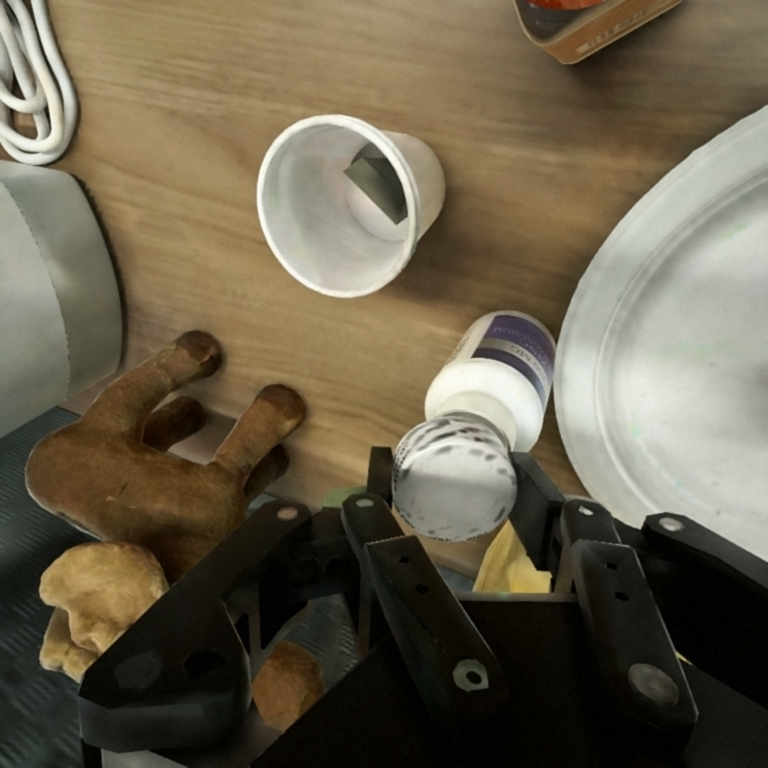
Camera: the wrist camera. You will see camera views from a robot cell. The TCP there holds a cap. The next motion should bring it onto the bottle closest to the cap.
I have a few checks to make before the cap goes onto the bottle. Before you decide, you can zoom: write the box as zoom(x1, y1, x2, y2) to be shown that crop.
zoom(370, 350, 580, 560)
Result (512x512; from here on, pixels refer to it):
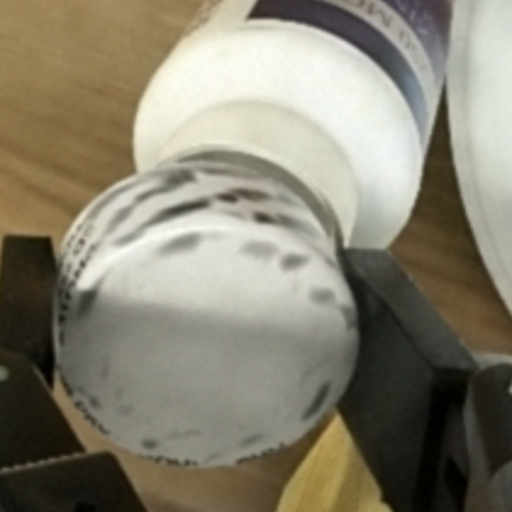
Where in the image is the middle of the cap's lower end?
x=191, y=277
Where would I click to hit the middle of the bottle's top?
x=236, y=234
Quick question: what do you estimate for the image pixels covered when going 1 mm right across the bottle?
7.0
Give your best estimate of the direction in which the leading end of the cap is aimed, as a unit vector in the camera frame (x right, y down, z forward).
[0.00, -0.40, 0.92]
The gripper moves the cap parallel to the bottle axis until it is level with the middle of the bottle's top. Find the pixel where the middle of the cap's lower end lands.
x=213, y=233
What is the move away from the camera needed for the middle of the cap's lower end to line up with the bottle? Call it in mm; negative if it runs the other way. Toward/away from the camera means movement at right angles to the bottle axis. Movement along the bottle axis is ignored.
-2
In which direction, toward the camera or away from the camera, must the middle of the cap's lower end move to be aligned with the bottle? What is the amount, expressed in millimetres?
toward, 2 mm
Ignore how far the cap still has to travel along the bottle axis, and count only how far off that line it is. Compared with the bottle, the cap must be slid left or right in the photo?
Right
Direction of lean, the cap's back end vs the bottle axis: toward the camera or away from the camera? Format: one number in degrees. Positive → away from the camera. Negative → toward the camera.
-12
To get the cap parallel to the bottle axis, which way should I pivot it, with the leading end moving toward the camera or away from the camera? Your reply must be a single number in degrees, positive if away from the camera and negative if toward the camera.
-12
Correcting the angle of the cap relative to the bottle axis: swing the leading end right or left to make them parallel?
right
